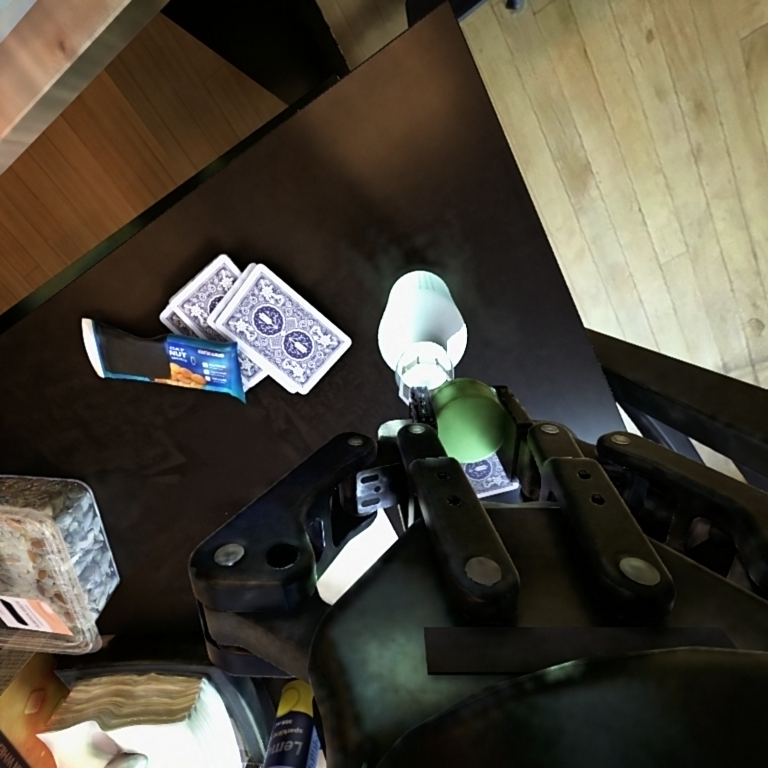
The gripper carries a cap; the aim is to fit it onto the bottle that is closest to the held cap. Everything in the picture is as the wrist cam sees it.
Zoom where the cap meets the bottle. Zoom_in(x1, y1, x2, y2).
zoom_in(360, 280, 580, 500)
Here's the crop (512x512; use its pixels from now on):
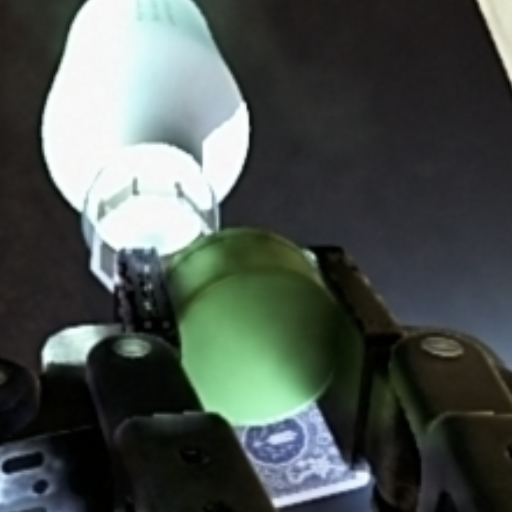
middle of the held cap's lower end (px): (236, 305)
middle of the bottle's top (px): (152, 251)
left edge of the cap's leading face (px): (154, 319)
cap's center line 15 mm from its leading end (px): (254, 348)
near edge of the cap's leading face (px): (226, 228)
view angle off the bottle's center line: 25°
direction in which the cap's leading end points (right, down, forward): [0.00, -0.37, 0.93]
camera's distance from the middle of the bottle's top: 17.0 cm
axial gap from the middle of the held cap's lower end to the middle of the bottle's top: 11.7 mm
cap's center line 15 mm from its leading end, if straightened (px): (247, 351)
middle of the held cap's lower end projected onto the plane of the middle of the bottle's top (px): (229, 274)
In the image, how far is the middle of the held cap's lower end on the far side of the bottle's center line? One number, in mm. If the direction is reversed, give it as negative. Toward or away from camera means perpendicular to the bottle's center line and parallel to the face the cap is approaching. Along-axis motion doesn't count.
6.5
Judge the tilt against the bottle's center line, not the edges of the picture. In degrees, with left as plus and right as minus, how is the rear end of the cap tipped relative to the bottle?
-4°
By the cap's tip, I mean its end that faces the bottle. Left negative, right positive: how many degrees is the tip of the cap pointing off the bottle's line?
-4°
